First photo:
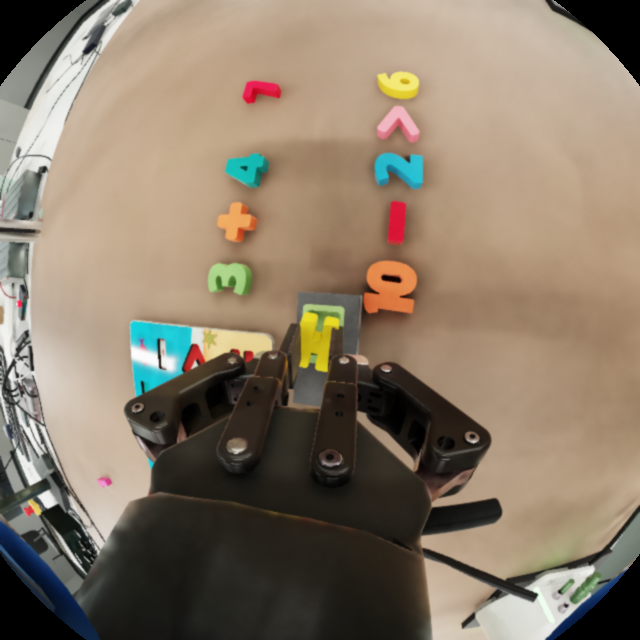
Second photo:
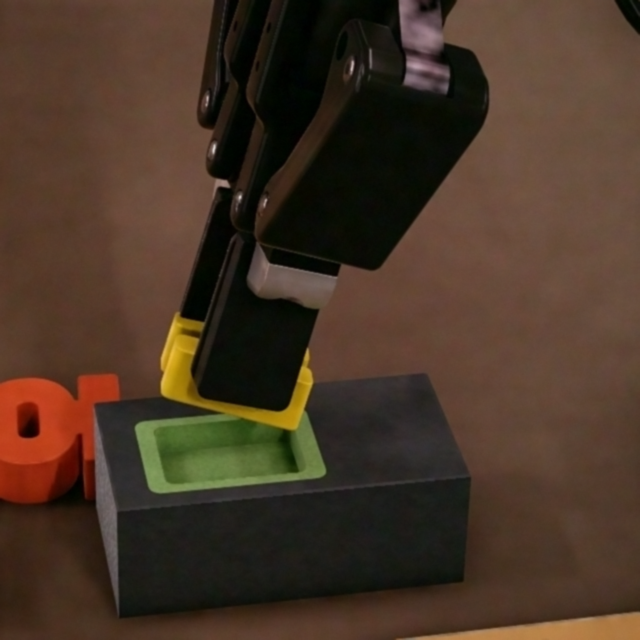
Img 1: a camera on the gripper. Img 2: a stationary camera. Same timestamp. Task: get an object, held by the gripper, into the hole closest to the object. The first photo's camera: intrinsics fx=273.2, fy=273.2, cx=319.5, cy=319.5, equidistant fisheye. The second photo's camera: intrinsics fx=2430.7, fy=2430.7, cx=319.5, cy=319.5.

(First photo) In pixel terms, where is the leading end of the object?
(317, 337)

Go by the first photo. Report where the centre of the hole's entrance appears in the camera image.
(321, 335)

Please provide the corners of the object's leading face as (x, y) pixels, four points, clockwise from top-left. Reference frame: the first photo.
(304, 311), (340, 318), (330, 362), (296, 355)

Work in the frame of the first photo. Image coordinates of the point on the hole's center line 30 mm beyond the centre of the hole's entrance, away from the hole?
(311, 342)

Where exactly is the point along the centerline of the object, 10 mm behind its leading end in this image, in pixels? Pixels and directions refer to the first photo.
(315, 345)

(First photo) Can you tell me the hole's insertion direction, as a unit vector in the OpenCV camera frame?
[0.20, -0.09, 0.98]

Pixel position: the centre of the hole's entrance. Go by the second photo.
(229, 449)

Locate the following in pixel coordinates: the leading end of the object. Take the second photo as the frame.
(227, 394)

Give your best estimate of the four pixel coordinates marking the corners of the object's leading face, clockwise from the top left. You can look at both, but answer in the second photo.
(160, 357), (292, 391), (297, 433), (160, 397)

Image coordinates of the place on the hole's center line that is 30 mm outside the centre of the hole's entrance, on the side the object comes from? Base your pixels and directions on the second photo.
(230, 340)

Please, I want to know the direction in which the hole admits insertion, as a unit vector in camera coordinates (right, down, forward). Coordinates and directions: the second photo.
[-0.03, 0.84, 0.54]

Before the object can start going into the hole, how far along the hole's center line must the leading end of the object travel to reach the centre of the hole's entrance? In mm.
15.2 mm

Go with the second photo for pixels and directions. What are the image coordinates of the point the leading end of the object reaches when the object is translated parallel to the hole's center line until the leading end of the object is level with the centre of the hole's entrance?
(227, 448)

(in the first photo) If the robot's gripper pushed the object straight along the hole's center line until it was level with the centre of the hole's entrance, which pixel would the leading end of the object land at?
(322, 334)

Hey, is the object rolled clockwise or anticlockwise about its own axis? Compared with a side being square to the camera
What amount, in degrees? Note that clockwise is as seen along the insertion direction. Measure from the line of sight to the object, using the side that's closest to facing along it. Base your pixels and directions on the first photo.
anticlockwise, 2 degrees

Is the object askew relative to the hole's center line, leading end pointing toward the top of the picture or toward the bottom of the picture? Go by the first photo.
up

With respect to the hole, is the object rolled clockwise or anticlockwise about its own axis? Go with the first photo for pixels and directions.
clockwise

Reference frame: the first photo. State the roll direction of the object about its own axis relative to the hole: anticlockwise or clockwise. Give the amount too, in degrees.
clockwise, 9 degrees

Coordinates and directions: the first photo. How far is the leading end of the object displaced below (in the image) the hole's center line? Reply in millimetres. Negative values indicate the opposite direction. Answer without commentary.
-0.5

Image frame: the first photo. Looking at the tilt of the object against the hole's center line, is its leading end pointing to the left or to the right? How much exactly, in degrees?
left, 6 degrees

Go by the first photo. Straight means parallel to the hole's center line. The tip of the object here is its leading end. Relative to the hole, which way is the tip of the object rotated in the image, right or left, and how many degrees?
Left, 6 degrees
